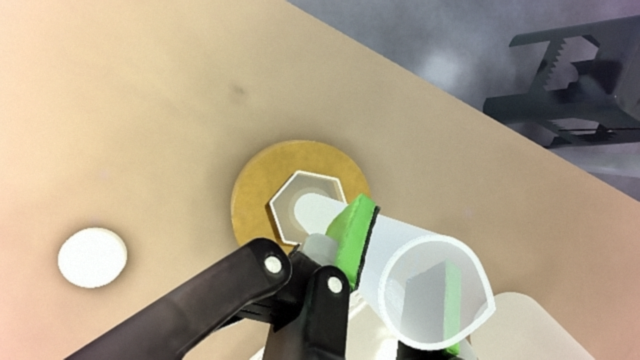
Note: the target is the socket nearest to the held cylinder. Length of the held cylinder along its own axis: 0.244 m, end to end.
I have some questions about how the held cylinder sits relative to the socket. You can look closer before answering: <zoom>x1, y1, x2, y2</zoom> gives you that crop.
<zoom>220, 10, 570, 360</zoom>
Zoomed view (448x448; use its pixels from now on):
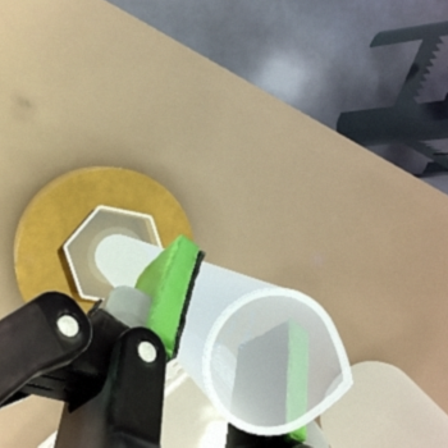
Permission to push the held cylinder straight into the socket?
Not yet. Tilt the held cylinder's back end 5 degrees to the right and 6 degrees toward the bottom of the picture, pivoting on its leading end. Move the held cylinder 3.1 mm to the left and 4.5 mm toward the bottom of the picture. Then slide it straight in.
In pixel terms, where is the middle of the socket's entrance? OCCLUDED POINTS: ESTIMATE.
x=109, y=259
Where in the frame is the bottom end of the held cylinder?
x=116, y=255
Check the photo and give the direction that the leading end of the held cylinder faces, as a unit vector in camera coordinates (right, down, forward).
[-0.17, -0.02, 0.99]
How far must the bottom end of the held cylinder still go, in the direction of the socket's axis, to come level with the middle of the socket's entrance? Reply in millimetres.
Unclear from this far: probably 4 to 40 mm. A closer look would help.
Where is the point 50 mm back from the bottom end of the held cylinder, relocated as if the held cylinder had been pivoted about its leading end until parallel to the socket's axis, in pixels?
x=134, y=272
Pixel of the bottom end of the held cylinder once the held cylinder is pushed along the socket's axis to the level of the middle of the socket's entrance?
x=113, y=253
